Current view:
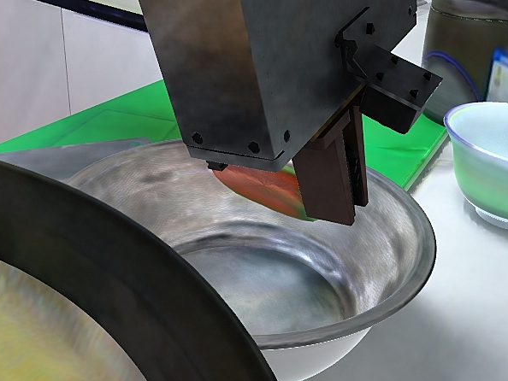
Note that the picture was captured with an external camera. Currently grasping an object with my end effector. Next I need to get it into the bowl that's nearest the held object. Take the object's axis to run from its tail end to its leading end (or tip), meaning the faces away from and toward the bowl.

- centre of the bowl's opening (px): [241, 214]
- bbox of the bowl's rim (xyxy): [52, 142, 418, 332]
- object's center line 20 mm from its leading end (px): [270, 174]
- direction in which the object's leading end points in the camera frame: [-0.20, 0.85, 0.49]
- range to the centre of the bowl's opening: 35.1 cm
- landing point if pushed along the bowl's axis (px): [264, 211]
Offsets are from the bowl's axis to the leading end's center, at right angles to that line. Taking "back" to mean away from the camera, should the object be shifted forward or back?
forward
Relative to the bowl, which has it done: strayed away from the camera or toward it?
away
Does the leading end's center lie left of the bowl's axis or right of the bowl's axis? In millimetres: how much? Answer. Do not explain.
right, 12.6 mm
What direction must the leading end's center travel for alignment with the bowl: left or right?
left
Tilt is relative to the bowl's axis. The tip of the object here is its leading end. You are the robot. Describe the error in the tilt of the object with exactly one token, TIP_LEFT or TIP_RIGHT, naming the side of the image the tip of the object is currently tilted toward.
TIP_LEFT
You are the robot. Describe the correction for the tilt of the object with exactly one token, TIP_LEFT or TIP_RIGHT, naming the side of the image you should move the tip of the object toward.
TIP_RIGHT
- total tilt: 6°
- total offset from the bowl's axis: 13.6 mm
